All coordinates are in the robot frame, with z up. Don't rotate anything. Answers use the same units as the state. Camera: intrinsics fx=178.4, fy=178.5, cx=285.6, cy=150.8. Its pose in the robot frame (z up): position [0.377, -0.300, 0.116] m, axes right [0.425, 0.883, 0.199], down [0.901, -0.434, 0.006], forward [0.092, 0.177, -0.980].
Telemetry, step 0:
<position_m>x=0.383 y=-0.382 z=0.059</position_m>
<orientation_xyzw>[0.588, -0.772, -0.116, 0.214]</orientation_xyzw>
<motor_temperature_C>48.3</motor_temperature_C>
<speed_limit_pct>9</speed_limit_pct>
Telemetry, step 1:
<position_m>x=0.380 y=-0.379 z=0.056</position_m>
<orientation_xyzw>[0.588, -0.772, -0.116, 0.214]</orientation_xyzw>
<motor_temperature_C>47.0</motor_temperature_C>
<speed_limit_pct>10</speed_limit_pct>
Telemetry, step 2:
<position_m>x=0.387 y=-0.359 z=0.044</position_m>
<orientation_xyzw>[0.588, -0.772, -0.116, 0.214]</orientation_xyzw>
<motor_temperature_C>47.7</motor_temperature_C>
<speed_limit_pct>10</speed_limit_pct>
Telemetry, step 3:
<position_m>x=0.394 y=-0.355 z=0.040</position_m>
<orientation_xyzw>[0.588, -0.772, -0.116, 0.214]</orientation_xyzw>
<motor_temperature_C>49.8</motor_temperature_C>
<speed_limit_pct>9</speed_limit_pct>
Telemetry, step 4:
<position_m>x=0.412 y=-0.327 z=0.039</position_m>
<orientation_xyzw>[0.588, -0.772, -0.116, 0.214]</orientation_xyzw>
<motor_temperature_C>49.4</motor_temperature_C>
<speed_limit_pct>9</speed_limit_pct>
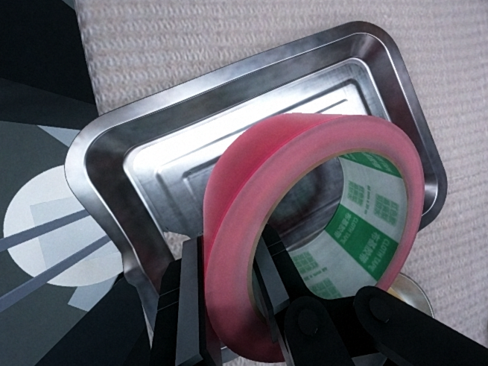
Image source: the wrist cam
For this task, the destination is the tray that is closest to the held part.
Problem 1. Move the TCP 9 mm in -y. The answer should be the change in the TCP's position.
x=0.000 y=-0.009 z=0.000
